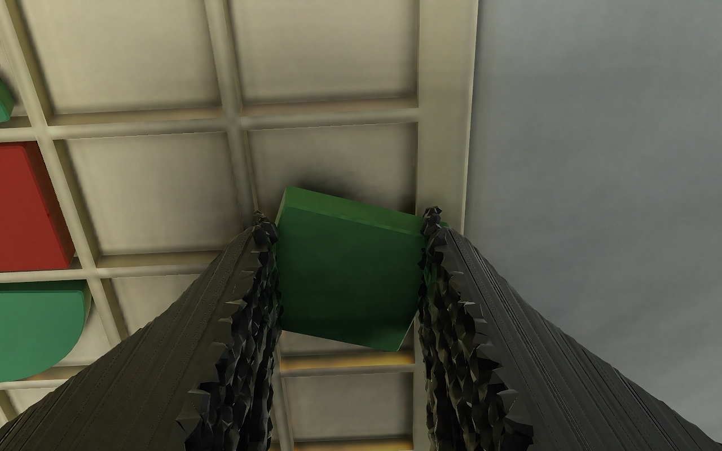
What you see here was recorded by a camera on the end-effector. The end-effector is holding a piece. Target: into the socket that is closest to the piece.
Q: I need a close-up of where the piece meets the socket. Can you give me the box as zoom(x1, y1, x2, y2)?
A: zoom(160, 100, 460, 400)
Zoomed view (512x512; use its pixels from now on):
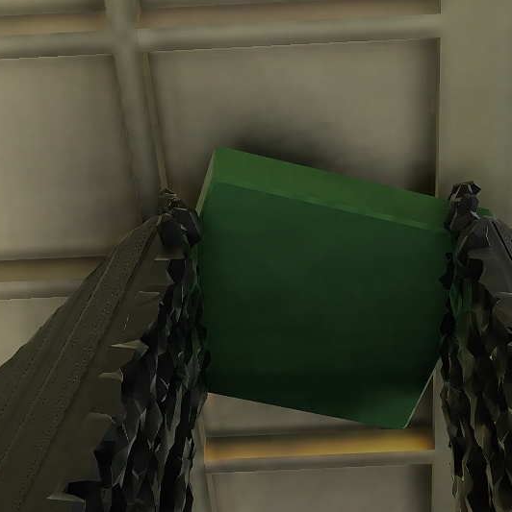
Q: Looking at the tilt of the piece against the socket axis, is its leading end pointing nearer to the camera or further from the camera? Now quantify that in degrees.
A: 0°
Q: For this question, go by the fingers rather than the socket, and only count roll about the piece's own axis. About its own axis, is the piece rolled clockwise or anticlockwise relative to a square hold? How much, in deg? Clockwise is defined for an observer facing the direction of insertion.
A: 16° clockwise
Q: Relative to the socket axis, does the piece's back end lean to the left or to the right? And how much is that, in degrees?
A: 0°
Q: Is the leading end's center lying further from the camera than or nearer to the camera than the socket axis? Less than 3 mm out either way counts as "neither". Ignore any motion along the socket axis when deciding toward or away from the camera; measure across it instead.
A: further
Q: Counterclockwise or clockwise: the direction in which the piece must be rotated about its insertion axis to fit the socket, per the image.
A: counterclockwise
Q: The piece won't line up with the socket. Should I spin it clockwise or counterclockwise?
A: Spin it 20° counterclockwise.
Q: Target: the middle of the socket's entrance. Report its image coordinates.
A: [298, 163]
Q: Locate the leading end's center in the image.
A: [316, 281]
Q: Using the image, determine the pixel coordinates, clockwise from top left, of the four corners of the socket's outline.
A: [137, 49], [441, 36], [439, 264], [174, 274]
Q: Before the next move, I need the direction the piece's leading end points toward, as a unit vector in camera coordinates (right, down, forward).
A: [-0.02, -0.63, 0.78]
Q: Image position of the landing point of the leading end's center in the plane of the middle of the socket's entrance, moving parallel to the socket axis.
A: [316, 212]
